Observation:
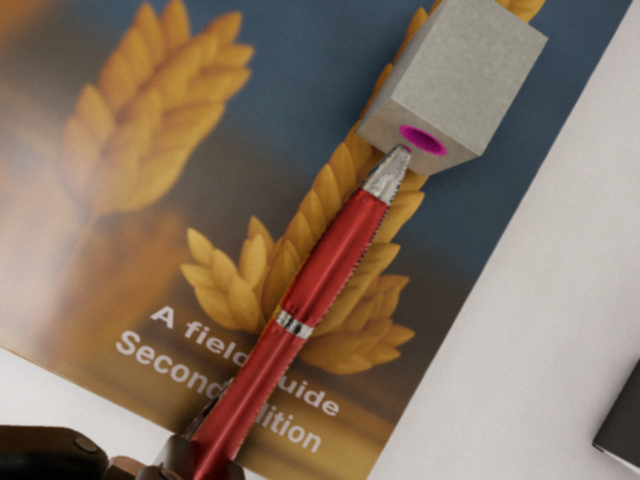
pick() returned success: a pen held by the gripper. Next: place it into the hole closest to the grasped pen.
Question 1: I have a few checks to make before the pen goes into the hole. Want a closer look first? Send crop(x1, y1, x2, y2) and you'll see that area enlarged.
crop(290, 70, 470, 250)
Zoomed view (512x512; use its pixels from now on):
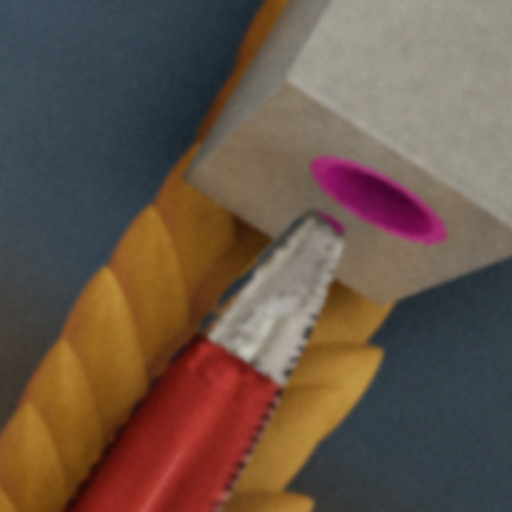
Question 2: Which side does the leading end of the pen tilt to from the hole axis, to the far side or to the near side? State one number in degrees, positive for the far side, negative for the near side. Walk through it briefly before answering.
If it were straight, the pen would be seen about 73° from end-on
It's seen about 84° from end-on
Its back end leans 84 - 73 = 11° to the far side, so its leading end points to the near side
So: -11
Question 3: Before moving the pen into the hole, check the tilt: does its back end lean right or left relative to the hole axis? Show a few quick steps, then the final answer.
Leading end at (329, 217)
20 mm back along its center line: (211, 402)
If it were straight, that would be at (219, 403)
The difference has a component of 8.4 px left
At about 10.91 px/mm, that's 8.4 / 10.91 = 0.8 mm
Its back end leans asin(0.8 / 20) = 2° that way, so its leading end points right
So: left
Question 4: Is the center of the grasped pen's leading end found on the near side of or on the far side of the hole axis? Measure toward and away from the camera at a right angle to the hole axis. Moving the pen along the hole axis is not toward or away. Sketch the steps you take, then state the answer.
Leading end at (329, 217), hole at (377, 200)
Gap along the axis ≈ 3.1 mm
Pushed straight in, it lands at (346, 189)
Its miss has a component of 5.5 px to the far side
Scale that way ≈ 3.48 px/mm
Offset = 5.5 / 3.48 = 1.6 mm
So: far side
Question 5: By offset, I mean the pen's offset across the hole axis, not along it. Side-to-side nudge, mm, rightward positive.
3.0 mm
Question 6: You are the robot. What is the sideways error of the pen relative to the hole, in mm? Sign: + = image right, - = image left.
-3.0 mm
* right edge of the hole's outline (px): (432, 232)
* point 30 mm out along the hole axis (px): (211, 483)
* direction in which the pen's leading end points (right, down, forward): [0.53, -0.84, -0.09]
